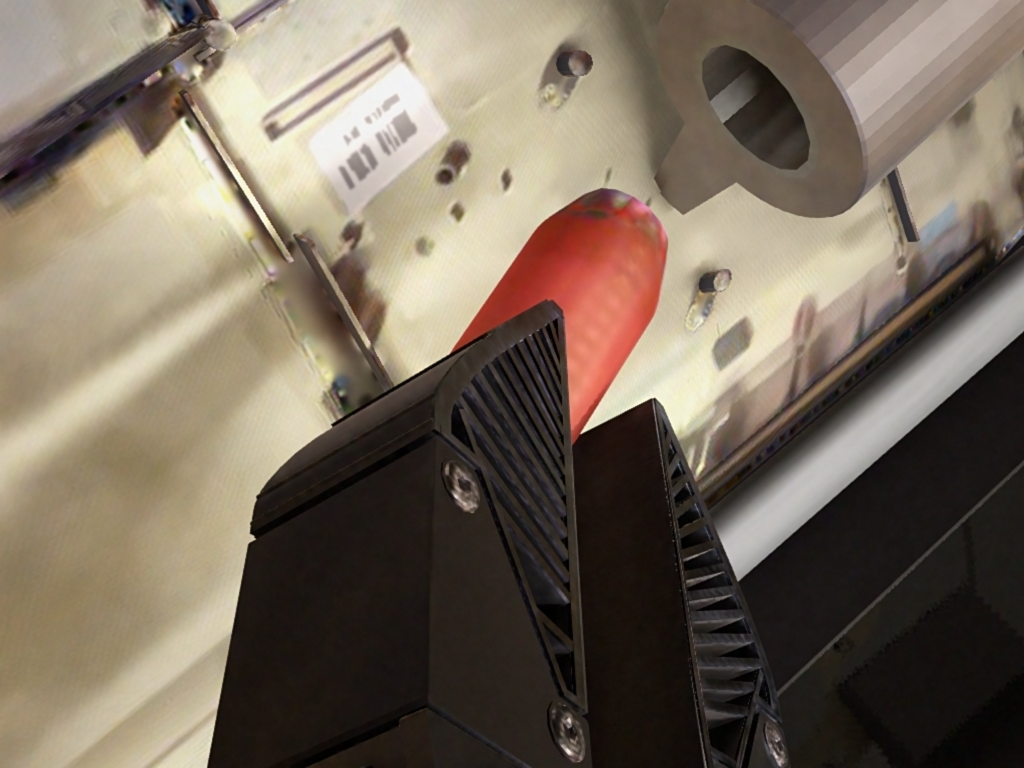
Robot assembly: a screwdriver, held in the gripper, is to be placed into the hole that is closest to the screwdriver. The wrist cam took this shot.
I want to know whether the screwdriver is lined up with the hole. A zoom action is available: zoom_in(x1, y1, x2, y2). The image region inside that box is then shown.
zoom_in(460, 0, 880, 420)
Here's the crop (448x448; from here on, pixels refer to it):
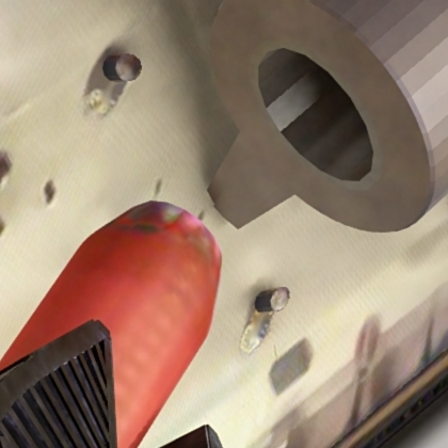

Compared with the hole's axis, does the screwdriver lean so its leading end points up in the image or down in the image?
up

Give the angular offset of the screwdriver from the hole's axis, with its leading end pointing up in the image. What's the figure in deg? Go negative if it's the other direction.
14
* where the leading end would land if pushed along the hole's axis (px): [322, 108]
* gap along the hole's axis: 30.6 mm
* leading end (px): [184, 227]
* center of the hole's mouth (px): [313, 117]

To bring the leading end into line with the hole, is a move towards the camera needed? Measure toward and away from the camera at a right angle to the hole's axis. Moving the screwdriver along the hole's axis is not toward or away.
no

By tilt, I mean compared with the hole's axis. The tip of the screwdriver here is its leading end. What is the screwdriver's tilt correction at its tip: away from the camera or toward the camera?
The tip needs 5° toward the camera.

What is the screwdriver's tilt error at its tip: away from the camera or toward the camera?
The tip is off by 5° away from the camera.
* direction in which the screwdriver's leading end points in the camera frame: [0.53, -0.80, 0.27]
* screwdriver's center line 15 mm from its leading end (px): [133, 304]
